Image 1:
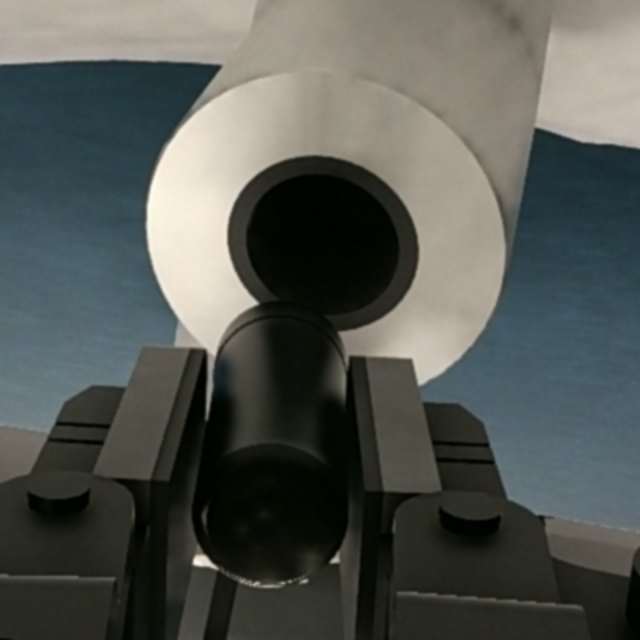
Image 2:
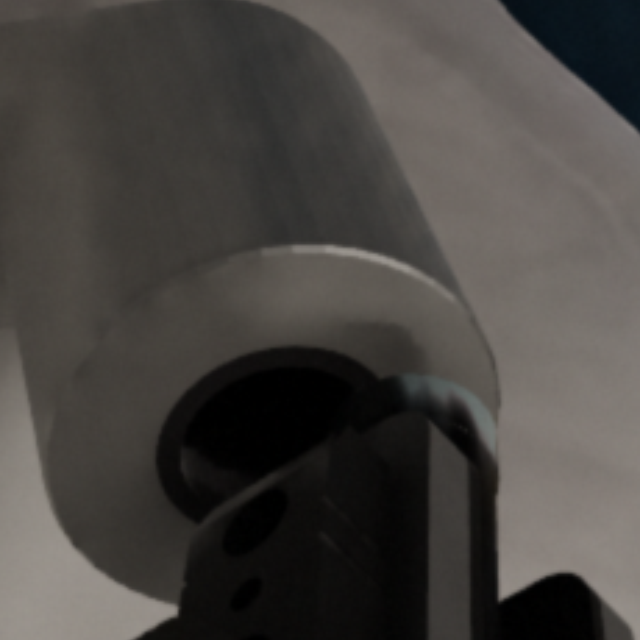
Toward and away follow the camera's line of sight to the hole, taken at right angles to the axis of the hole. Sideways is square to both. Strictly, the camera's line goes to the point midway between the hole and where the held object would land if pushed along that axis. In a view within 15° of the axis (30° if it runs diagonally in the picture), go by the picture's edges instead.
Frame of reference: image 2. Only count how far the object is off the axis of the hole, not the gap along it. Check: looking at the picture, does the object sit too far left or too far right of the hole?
Too far right
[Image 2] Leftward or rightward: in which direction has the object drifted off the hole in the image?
Rightward
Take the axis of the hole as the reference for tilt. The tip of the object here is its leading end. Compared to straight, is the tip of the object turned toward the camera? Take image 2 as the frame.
No
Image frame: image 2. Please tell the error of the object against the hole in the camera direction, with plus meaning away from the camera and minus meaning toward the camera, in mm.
-2.1 mm
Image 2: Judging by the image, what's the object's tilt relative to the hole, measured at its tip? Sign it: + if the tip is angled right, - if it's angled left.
14.8°
